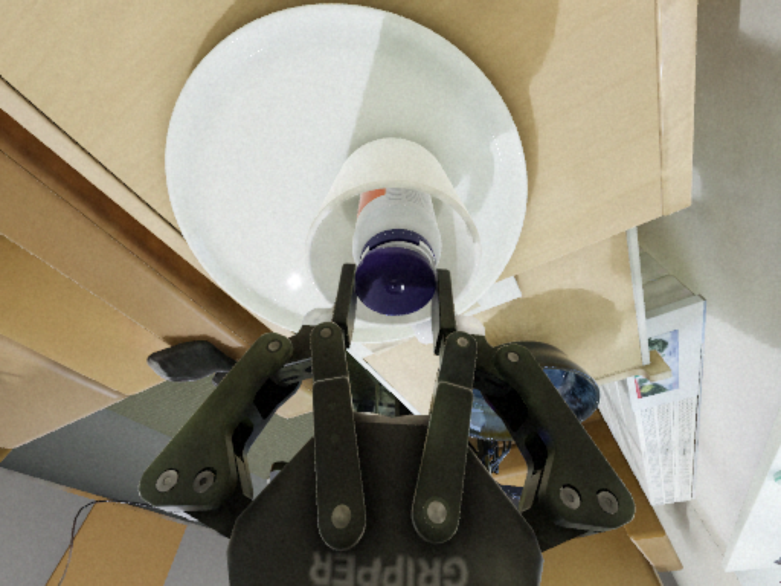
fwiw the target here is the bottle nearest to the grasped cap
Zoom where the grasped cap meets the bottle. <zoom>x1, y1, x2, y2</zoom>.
<zoom>310, 210, 470, 370</zoom>
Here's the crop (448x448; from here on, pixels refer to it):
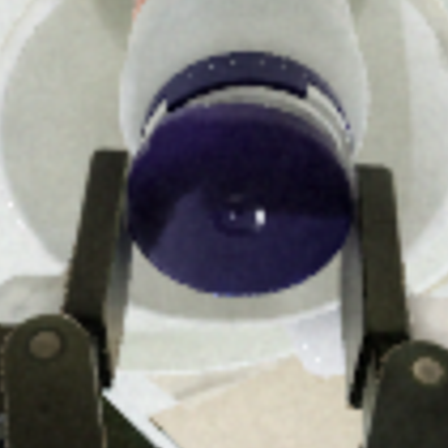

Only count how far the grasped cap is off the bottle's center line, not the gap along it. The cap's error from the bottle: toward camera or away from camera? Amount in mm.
Toward camera, 1.9 mm.

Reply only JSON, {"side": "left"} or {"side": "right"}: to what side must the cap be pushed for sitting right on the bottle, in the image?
{"side": "right"}

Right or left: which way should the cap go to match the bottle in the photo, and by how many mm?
Right, 1.7 mm

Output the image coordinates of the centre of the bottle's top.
(246, 179)

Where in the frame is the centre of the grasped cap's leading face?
(236, 196)

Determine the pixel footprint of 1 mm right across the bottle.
5.7

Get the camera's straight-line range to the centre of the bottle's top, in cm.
16.0 cm

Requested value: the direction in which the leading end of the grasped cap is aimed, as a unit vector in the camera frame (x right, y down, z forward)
[0.03, -0.65, 0.76]

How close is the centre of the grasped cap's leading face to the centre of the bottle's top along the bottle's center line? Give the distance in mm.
7.0 mm

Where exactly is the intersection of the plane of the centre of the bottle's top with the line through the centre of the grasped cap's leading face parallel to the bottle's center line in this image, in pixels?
(236, 171)

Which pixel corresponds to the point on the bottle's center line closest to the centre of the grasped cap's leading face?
(247, 205)
